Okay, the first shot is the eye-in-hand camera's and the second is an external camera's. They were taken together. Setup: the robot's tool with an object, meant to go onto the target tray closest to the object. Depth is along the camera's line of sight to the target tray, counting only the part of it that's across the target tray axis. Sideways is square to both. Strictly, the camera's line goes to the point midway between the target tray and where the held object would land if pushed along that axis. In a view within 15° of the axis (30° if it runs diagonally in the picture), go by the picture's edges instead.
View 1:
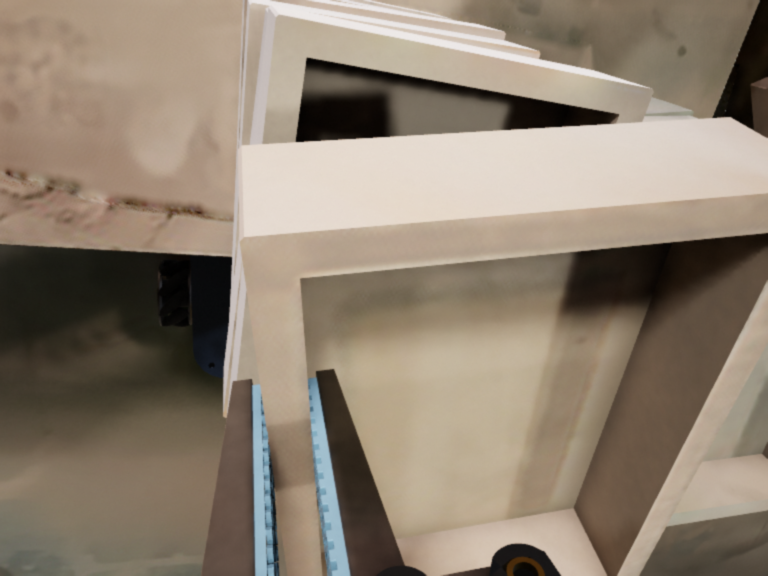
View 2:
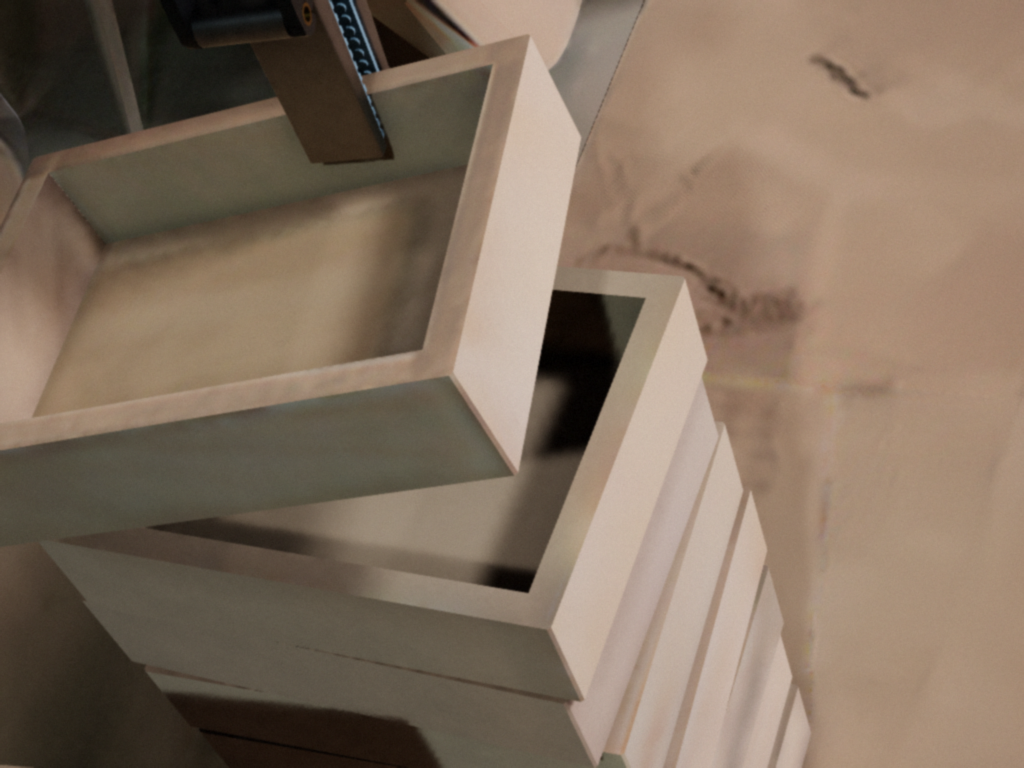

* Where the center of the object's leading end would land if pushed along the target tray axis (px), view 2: (323, 421)
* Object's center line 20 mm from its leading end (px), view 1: (484, 427)
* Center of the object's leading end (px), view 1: (465, 381)

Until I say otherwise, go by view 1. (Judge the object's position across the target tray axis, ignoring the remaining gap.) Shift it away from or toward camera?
Toward

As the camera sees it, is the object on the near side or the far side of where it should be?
the far side
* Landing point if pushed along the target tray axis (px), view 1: (432, 322)

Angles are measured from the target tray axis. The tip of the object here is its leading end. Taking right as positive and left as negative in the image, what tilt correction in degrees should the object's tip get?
-5°

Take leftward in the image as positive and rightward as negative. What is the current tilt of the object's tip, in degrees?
-5°

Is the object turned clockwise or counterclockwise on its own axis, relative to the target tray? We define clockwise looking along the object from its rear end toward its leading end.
Counterclockwise
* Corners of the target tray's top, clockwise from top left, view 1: (274, 11), (656, 88), (509, 471), (225, 476)
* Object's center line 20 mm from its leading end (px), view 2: (245, 297)
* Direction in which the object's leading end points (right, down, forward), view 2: [0.39, 0.63, 0.67]
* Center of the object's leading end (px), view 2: (279, 342)
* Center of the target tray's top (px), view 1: (421, 299)
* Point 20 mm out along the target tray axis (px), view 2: (337, 366)
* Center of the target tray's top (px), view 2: (358, 407)

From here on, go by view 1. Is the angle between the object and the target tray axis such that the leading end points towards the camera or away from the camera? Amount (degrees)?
7 deg towards
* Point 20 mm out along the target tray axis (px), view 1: (437, 327)
